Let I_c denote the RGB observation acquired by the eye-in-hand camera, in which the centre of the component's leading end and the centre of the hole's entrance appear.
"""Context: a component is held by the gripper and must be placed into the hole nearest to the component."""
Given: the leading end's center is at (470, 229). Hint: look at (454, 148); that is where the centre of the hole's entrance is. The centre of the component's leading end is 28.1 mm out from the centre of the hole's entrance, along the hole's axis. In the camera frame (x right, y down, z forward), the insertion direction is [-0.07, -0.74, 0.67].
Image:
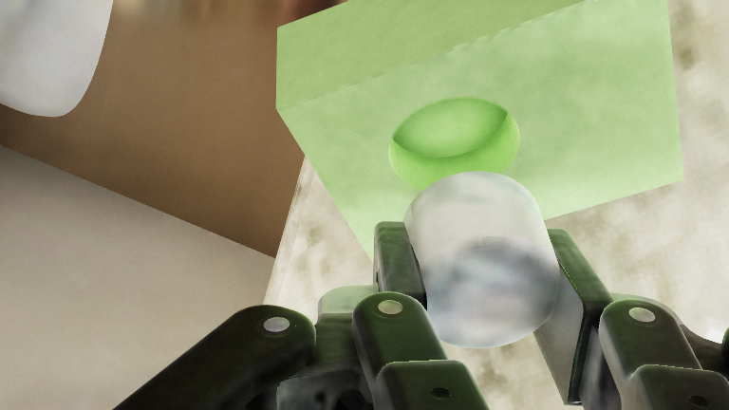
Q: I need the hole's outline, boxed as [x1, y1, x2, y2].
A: [388, 96, 519, 193]
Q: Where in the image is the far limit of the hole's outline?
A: (463, 191)
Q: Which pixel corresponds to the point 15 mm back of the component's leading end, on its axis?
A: (480, 274)
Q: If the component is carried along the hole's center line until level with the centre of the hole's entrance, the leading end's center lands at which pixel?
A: (452, 142)
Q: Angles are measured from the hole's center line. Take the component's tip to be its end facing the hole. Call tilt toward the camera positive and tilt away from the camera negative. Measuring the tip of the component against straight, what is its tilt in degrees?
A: -12°
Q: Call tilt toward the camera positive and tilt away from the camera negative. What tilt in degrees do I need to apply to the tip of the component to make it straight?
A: +12°
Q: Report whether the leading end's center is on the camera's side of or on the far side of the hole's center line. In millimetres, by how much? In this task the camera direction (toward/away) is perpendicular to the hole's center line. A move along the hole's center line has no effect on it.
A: 2 mm to the camera's side
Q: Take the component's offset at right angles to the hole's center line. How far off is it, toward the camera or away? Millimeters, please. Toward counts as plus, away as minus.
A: +2 mm
